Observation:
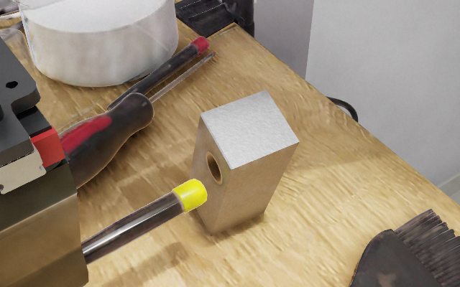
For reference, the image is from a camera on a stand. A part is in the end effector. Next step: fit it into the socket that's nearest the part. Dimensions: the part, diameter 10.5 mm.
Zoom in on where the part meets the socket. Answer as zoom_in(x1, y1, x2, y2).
zoom_in(100, 80, 270, 250)
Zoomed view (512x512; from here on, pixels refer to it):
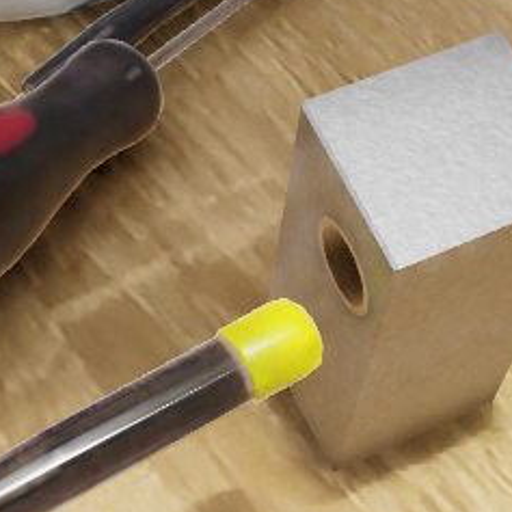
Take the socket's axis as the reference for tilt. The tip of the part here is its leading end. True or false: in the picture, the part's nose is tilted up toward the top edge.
True
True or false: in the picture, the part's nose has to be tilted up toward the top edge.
False
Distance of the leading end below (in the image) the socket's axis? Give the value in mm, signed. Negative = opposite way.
5.7
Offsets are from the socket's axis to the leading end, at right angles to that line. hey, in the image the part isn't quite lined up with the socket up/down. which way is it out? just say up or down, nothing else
down
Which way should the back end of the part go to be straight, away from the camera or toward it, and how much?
Away from the camera, 5 degrees.
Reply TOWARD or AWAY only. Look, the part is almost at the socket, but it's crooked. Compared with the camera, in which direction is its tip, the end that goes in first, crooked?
AWAY
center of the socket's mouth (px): (342, 266)
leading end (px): (306, 328)
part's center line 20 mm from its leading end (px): (171, 403)
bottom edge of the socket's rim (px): (359, 307)
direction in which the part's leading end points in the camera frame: [0.81, -0.42, 0.41]
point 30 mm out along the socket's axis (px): (129, 352)
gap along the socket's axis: 8.3 mm
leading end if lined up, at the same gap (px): (285, 289)
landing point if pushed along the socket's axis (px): (364, 304)
